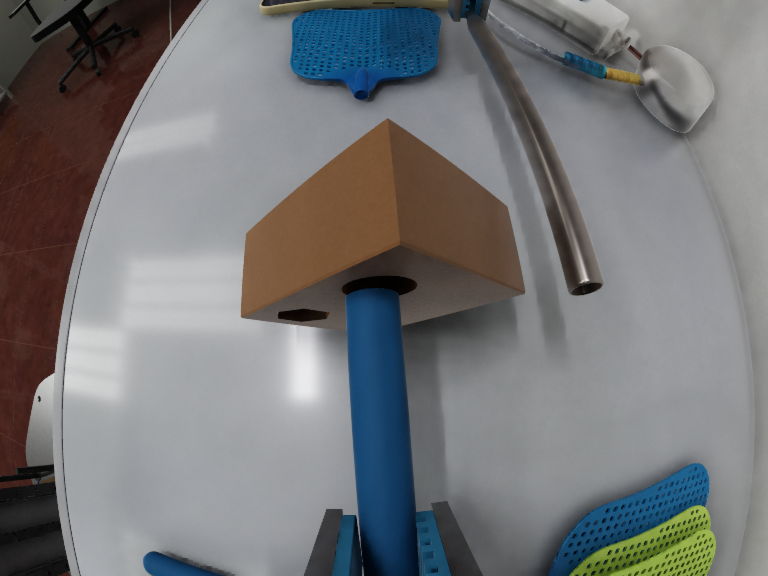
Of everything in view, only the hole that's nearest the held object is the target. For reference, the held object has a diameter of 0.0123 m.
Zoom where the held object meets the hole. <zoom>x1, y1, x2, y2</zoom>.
<zoom>240, 160, 570, 490</zoom>
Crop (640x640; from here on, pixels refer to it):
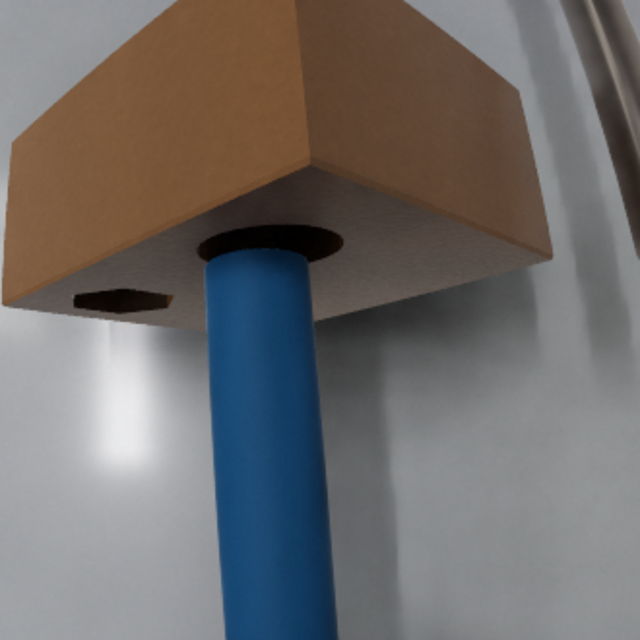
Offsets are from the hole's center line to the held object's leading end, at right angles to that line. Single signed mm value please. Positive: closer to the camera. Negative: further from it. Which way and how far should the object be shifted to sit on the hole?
3
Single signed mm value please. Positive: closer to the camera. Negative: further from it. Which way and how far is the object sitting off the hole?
-3
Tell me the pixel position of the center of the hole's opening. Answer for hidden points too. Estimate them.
(270, 248)
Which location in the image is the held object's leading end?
(256, 264)
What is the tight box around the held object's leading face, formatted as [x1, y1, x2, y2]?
[204, 246, 308, 280]
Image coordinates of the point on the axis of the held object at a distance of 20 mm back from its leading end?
(267, 436)
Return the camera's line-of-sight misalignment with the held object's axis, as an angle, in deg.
72
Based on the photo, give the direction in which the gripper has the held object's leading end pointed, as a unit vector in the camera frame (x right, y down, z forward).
[-0.07, -0.94, 0.33]
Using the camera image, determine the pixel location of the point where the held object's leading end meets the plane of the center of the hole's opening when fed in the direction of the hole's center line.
(255, 256)
